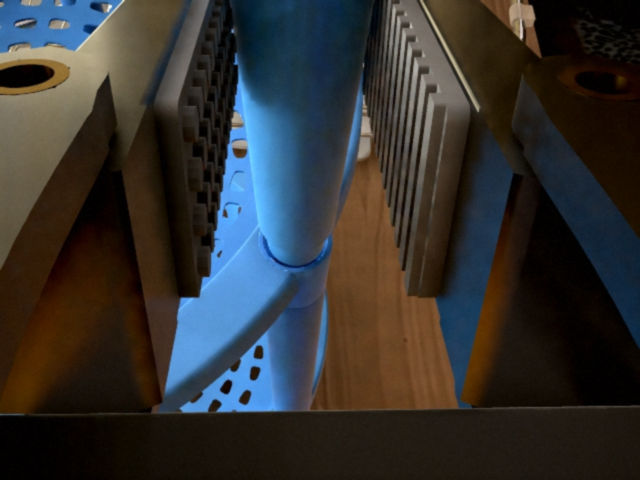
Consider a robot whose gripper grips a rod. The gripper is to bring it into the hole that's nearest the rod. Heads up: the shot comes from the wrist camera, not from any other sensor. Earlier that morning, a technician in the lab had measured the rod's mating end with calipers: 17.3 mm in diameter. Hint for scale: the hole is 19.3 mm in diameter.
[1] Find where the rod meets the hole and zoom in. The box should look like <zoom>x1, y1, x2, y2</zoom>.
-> <zoom>170, 120, 390, 340</zoom>
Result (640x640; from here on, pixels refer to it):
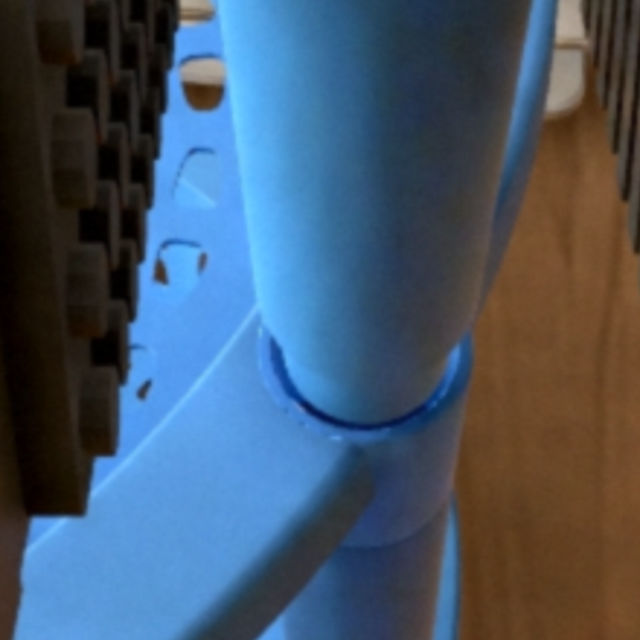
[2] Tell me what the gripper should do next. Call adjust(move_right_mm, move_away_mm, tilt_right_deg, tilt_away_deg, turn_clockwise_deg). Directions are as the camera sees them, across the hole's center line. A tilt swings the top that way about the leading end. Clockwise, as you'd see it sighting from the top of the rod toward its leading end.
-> adjust(-0.2, 1.8, 0, 8, 0)
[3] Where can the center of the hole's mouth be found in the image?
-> (365,345)
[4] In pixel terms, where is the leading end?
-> (366,346)
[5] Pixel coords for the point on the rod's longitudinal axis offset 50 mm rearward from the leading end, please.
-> (371,131)
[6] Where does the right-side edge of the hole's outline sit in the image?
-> (457,347)
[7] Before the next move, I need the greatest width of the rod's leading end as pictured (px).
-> 167 px
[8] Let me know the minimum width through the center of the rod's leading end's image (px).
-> 156 px
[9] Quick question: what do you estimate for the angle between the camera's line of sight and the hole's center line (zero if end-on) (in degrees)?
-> 28°
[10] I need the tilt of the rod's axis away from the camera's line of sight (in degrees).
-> 20°
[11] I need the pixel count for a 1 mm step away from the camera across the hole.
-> 8.4
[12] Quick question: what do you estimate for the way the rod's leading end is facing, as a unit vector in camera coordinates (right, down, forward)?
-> [-0.04, 0.34, 0.94]
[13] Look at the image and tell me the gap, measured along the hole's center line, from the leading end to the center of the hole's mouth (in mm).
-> 3.1 mm
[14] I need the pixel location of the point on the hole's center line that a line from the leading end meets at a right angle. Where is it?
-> (365,331)
